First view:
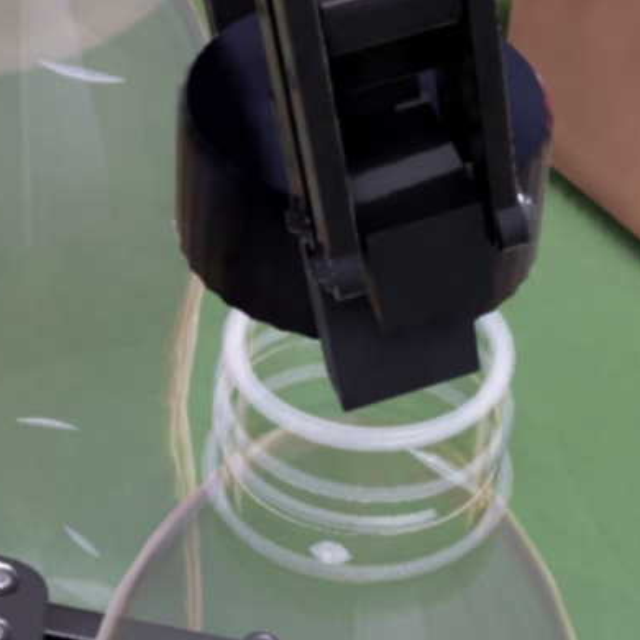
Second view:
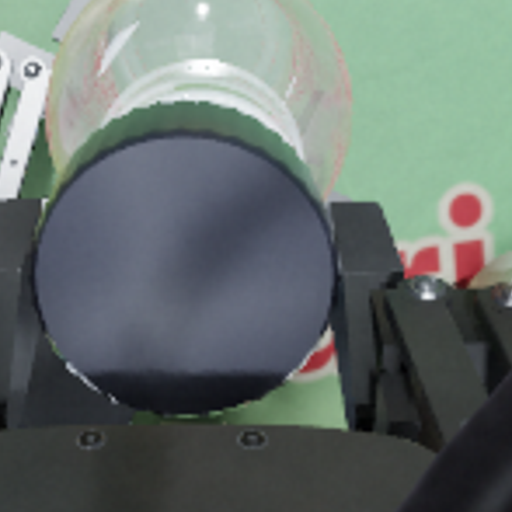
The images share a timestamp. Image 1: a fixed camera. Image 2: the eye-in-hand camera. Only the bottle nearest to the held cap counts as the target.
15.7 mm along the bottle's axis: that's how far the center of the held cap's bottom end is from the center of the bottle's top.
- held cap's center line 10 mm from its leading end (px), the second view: [185, 261]
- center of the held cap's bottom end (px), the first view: [359, 224]
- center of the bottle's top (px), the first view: [369, 338]
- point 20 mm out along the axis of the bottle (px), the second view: [198, 235]
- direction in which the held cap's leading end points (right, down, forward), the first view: [-0.10, 0.77, 0.63]
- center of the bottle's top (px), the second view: [198, 196]
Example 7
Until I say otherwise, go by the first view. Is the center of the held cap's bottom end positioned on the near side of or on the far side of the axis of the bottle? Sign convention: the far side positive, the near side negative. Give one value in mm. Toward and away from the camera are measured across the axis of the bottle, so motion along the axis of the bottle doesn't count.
+1.2
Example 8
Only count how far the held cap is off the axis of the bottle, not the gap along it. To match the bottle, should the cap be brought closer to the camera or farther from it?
Closer
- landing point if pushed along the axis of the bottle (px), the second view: [187, 207]
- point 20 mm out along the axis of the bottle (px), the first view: [382, 201]
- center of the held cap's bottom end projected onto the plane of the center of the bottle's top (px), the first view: [350, 330]
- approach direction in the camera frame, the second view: [-0.05, -0.26, 0.97]
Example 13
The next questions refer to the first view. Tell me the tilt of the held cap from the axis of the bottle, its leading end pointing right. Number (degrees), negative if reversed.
+1
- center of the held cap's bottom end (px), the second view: [186, 237]
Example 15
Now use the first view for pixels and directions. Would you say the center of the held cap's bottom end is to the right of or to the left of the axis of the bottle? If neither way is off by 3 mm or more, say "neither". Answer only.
neither
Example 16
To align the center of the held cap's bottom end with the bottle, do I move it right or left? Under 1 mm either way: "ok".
right
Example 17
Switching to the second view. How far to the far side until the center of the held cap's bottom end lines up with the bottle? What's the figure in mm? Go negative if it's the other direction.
-1.8
